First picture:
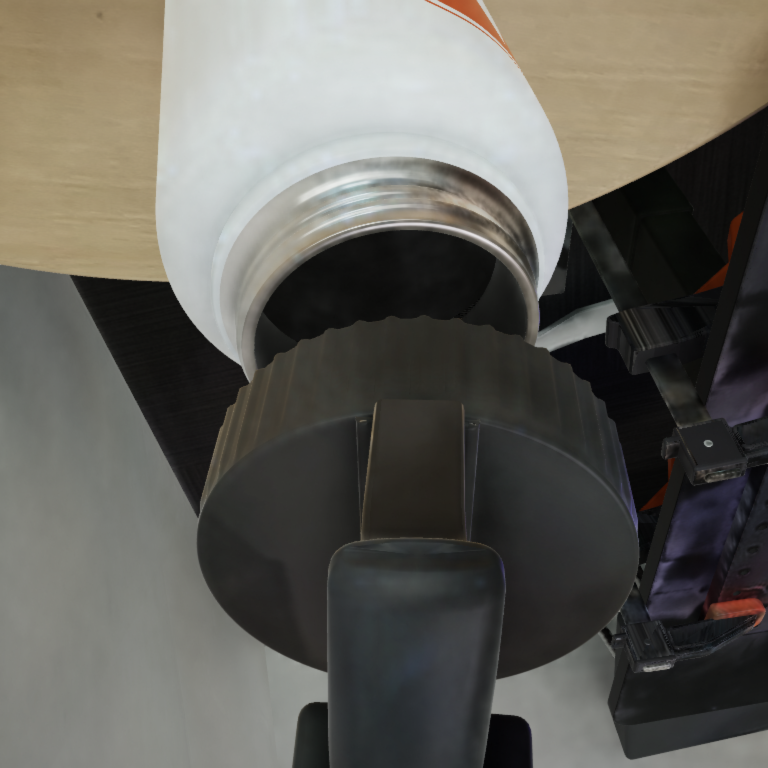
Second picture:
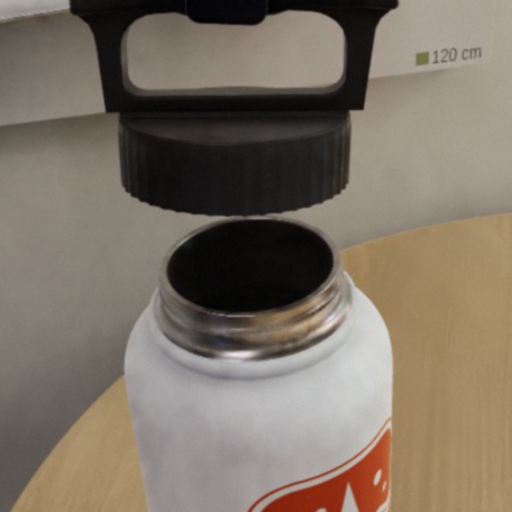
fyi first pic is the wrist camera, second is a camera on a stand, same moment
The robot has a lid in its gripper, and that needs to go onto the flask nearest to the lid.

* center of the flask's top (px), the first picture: x=393, y=346
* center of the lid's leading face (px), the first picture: x=417, y=473
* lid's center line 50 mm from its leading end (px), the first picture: x=409, y=756
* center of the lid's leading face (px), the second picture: x=234, y=178
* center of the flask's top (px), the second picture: x=248, y=261
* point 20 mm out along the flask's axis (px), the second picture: x=244, y=207
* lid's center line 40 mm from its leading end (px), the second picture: x=233, y=44
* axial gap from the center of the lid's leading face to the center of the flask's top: 29.9 mm
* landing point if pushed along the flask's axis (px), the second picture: x=241, y=260
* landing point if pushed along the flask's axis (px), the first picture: x=390, y=355
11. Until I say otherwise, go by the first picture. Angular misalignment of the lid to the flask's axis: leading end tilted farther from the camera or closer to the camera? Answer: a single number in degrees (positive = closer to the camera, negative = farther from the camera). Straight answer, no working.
-5.3
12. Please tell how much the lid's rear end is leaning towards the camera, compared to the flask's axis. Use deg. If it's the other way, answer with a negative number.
5.3
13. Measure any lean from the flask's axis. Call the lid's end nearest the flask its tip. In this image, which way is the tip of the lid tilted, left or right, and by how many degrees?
Right, 10.4 degrees
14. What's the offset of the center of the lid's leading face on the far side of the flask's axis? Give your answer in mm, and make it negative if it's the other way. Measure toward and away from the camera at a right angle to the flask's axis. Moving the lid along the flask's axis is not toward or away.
2.2
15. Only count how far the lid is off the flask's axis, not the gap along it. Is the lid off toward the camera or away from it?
away
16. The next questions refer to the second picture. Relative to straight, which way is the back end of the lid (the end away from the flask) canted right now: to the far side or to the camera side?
Far side
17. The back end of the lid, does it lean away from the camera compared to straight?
Yes
